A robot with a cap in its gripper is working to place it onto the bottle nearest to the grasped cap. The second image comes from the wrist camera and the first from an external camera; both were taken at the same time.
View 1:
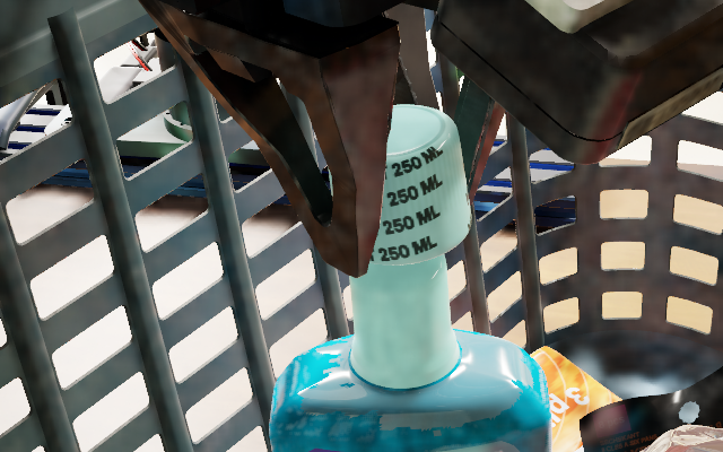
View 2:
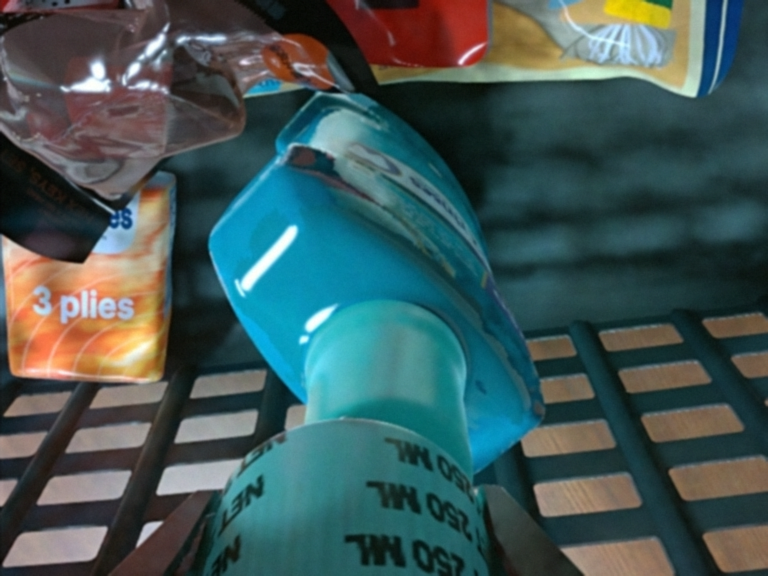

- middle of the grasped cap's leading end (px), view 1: [405, 232]
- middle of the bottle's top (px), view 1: [397, 260]
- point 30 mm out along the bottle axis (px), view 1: [388, 156]
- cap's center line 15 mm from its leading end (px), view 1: [397, 179]
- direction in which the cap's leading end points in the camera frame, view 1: [0.14, 0.85, 0.51]
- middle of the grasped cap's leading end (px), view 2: [349, 516]
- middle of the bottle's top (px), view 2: [385, 480]
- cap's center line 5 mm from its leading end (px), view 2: [348, 545]
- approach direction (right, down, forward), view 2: [0.00, -0.39, 0.92]
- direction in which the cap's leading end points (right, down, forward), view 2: [-0.02, -0.45, 0.89]
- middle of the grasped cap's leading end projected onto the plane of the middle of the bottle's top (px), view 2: [351, 488]
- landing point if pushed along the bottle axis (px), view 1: [406, 250]
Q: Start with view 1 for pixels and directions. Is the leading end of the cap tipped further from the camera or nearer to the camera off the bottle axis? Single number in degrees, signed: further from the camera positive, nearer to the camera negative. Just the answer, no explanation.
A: -2
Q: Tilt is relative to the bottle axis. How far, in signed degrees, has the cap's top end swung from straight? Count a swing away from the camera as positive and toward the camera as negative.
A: +2°
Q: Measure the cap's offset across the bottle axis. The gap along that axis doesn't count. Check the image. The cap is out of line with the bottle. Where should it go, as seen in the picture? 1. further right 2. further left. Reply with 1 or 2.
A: 2
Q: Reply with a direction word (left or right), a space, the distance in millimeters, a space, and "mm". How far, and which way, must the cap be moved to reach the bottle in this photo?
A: left 2.6 mm
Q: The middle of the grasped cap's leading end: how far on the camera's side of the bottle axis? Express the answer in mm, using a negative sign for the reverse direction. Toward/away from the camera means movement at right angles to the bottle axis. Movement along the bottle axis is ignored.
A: -4.1
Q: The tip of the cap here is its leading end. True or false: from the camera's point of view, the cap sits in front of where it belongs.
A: False
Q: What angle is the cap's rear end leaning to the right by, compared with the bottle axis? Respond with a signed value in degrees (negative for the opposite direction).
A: -3
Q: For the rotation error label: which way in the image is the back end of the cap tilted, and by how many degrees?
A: Left, 3°
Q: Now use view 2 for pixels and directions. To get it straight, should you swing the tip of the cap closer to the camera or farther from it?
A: farther
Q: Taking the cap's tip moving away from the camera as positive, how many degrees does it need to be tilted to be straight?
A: 4°
